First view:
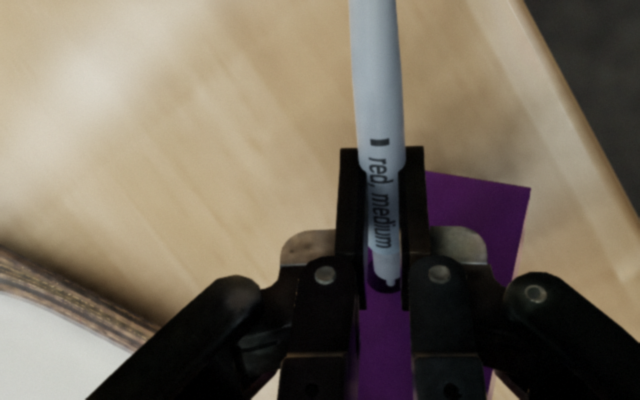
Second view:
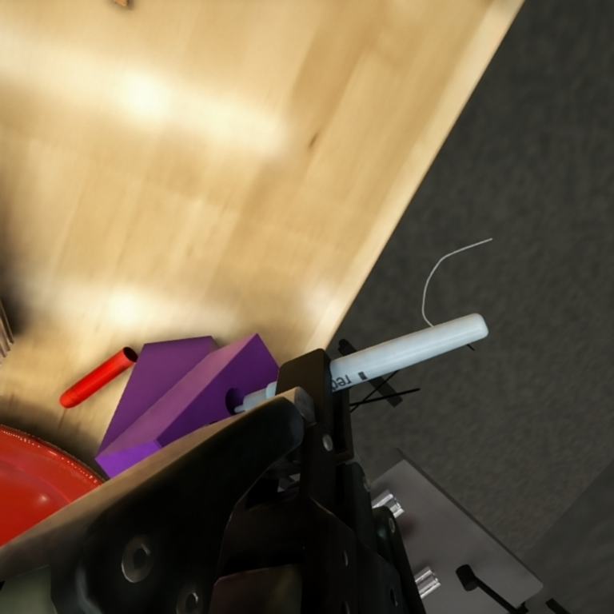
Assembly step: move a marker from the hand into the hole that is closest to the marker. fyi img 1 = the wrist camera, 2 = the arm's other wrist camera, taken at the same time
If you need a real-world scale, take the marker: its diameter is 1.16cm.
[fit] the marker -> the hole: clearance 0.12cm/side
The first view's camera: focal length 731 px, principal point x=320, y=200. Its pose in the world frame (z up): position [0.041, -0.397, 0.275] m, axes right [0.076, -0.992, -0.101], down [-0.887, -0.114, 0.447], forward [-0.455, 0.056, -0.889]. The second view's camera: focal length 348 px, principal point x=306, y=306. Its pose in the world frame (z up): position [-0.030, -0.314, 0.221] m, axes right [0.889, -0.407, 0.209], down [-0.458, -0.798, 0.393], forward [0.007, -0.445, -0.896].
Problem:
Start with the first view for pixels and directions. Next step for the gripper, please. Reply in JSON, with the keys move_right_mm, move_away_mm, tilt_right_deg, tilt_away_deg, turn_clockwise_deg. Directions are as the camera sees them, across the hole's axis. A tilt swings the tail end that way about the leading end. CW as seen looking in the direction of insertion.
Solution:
{"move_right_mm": -0.4, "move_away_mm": 4.1, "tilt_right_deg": -2, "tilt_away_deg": -3, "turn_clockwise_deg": 0}
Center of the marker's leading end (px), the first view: x=390, y=284
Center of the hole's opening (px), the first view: x=388, y=273
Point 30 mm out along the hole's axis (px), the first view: x=380, y=214
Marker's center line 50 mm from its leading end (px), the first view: x=383, y=169
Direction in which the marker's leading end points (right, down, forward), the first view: [0.11, 0.66, 0.75]
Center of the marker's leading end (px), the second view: x=235, y=410
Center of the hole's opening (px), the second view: x=236, y=402
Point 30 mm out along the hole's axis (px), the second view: x=287, y=385
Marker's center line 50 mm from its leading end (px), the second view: x=329, y=377
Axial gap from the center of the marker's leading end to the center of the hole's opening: 0.02 cm
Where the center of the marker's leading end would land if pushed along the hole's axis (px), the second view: x=234, y=410
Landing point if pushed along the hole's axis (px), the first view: x=390, y=285
